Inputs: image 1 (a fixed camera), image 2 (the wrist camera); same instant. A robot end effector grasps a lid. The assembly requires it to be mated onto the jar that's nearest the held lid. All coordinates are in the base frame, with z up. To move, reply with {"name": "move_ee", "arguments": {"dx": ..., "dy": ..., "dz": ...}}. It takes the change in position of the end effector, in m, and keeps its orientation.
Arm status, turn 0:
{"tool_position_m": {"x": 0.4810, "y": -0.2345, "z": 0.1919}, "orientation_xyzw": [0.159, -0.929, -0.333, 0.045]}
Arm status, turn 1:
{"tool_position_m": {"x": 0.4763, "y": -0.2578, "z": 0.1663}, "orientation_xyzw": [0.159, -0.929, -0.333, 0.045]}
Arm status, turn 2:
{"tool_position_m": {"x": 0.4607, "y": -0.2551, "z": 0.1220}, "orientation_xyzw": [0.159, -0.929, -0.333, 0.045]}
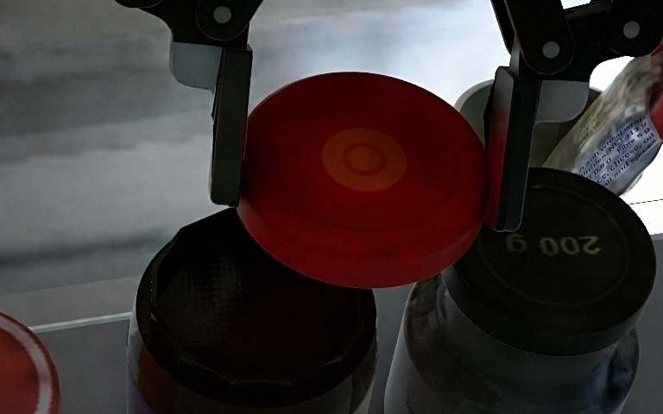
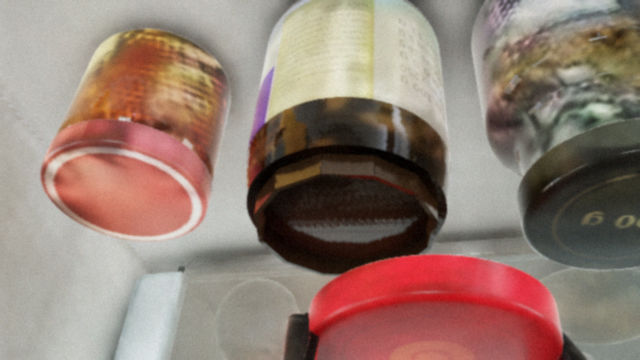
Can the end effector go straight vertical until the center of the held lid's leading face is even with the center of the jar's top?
{"name": "move_ee", "arguments": {"dx": 0.0000, "dy": 0.0000, "dz": -0.0324}}

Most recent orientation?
[0.159, -0.929, -0.333, 0.045]

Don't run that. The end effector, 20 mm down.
{"name": "move_ee", "arguments": {"dx": 0.0000, "dy": 0.0000, "dz": -0.0200}}
